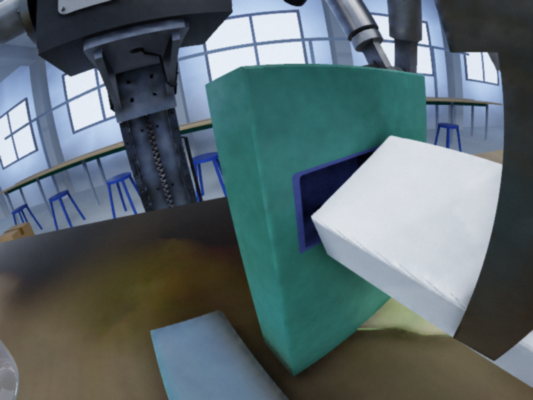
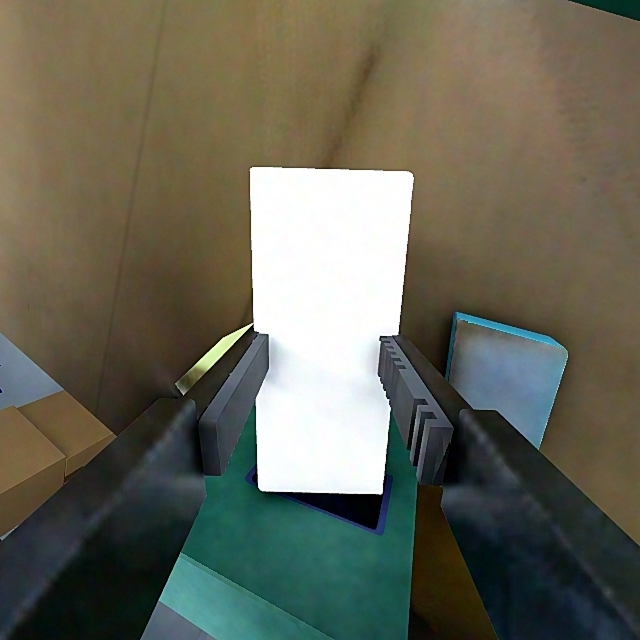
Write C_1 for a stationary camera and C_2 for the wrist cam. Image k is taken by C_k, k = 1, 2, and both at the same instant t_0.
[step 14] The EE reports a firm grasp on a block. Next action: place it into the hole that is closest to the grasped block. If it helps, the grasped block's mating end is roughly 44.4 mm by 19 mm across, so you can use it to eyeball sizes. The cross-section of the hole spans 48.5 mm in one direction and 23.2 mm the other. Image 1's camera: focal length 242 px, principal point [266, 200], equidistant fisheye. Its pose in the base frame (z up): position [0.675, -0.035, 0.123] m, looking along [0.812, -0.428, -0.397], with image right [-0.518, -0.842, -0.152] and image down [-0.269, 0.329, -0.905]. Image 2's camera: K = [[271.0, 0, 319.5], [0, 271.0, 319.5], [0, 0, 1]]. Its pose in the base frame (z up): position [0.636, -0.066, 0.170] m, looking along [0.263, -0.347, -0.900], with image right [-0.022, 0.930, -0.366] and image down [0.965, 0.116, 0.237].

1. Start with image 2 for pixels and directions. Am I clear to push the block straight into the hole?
Not yet. Swing the block's back end 4° toward the viewer, pivoting on its leading end. Roll it 22° clockwise, as seen from its back end. Then guide it straight in.
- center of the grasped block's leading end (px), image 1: [360, 190]
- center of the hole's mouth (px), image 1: [356, 189]
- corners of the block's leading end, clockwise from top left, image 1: [388, 132], [394, 173], [325, 253], [308, 215]
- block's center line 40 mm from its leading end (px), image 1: [474, 237]
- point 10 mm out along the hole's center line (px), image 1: [380, 197]
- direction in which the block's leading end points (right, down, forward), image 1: [-0.55, -0.32, 0.78]
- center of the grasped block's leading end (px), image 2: [320, 474]
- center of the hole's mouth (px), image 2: [319, 478]
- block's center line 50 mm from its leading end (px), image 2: [323, 350]
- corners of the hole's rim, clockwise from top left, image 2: [279, 441], [387, 476], [376, 530], [249, 480]
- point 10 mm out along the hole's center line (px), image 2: [319, 456]
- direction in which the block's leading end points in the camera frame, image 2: [-0.02, 0.98, 0.20]
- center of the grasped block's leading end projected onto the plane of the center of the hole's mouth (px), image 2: [320, 479]
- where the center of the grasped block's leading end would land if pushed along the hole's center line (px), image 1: [355, 188]
